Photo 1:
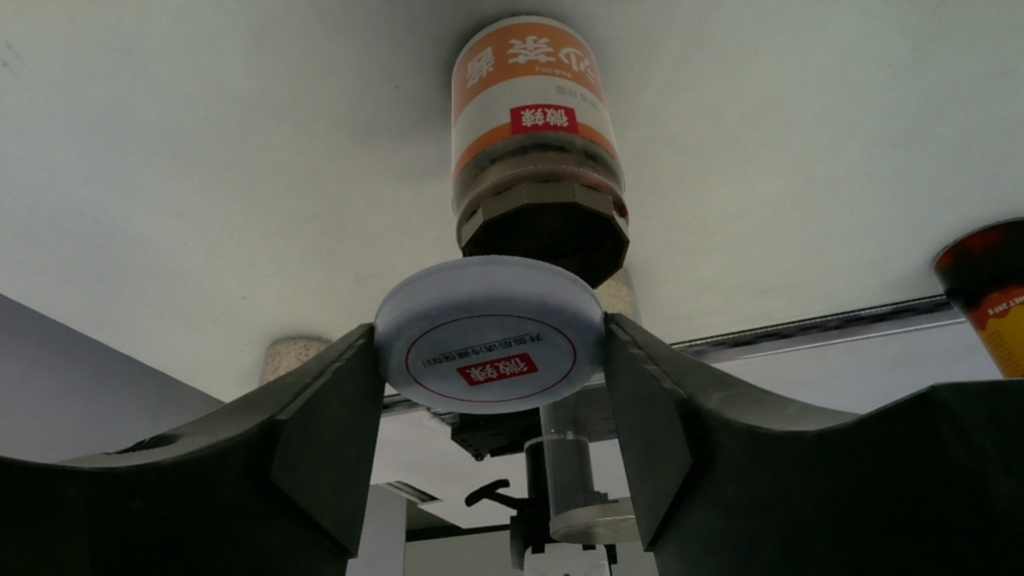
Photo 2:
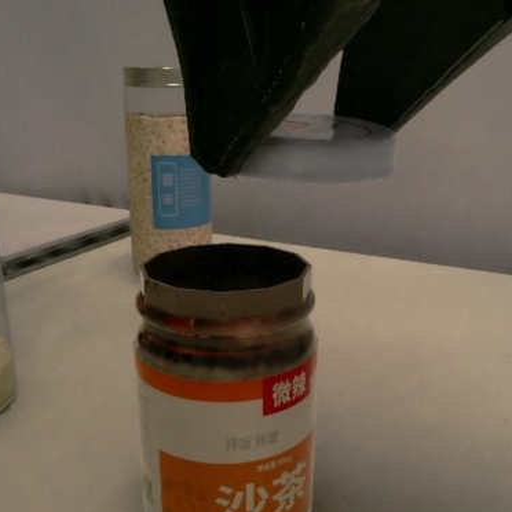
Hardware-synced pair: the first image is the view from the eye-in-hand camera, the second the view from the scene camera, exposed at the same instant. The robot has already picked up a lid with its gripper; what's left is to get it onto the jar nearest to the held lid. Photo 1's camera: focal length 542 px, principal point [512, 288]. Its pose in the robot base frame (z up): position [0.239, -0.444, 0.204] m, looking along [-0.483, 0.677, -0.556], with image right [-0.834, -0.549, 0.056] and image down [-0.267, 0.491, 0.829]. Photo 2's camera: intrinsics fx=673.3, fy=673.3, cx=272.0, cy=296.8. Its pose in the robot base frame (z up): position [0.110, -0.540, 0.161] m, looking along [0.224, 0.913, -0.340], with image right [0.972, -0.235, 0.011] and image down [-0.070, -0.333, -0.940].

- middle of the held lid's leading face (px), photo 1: [490, 329]
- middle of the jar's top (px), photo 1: [544, 258]
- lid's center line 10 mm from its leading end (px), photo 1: [491, 360]
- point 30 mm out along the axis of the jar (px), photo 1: [553, 338]
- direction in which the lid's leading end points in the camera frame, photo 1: [-0.05, -0.79, 0.62]
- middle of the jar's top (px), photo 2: [225, 264]
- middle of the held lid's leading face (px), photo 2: [295, 160]
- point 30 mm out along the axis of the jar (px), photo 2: [224, 172]
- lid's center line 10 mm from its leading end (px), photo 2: [297, 128]
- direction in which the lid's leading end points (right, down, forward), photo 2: [-0.07, 0.92, 0.38]
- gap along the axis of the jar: 32.9 mm
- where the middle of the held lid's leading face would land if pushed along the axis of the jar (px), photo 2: [293, 260]
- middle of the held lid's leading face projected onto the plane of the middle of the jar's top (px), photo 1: [486, 237]
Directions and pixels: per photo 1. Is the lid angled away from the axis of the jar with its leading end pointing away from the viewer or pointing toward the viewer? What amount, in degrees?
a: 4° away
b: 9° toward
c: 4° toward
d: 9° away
a
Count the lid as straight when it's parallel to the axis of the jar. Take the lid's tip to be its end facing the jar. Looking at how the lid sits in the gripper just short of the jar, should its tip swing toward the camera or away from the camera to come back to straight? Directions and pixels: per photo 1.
Its tip should swing 4° toward the camera.
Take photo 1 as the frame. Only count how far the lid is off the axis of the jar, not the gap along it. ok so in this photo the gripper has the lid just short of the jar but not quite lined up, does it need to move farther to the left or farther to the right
farther to the right
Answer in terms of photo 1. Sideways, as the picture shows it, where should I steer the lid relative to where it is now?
Further right
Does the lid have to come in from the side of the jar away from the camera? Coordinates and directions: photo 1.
No
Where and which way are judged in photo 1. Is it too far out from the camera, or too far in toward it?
Too far in toward the camera, 13.6 mm.
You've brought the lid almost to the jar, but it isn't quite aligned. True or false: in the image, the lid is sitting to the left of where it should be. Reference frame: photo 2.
False
